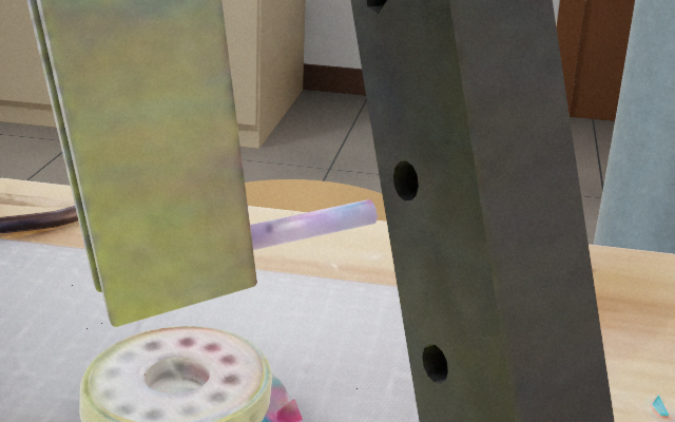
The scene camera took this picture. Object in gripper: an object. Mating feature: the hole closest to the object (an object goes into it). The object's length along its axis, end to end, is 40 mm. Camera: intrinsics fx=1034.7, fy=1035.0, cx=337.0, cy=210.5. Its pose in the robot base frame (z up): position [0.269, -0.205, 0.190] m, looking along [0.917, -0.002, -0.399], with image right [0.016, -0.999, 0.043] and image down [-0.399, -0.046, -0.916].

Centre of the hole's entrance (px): (405, 181)
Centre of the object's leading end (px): (371, 211)
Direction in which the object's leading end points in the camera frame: [0.92, -0.20, 0.34]
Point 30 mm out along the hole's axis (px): (287, 205)
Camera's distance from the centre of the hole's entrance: 22.9 cm
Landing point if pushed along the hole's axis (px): (410, 203)
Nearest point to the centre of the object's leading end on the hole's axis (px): (366, 189)

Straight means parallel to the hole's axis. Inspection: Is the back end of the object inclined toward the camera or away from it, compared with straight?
The back end is inclined 10.4° away from the camera.

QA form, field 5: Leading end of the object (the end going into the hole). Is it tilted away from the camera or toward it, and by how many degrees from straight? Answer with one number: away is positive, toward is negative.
-10.4°

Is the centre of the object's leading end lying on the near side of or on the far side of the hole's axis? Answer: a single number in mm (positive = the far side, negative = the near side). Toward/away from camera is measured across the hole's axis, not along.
-0.1

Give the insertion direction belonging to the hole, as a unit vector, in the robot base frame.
[0.55, -0.84, 0.00]

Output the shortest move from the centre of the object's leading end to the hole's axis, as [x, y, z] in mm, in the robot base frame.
[2.0, 1.3, 4.4]

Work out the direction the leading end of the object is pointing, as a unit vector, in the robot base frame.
[0.40, -0.91, 0.09]
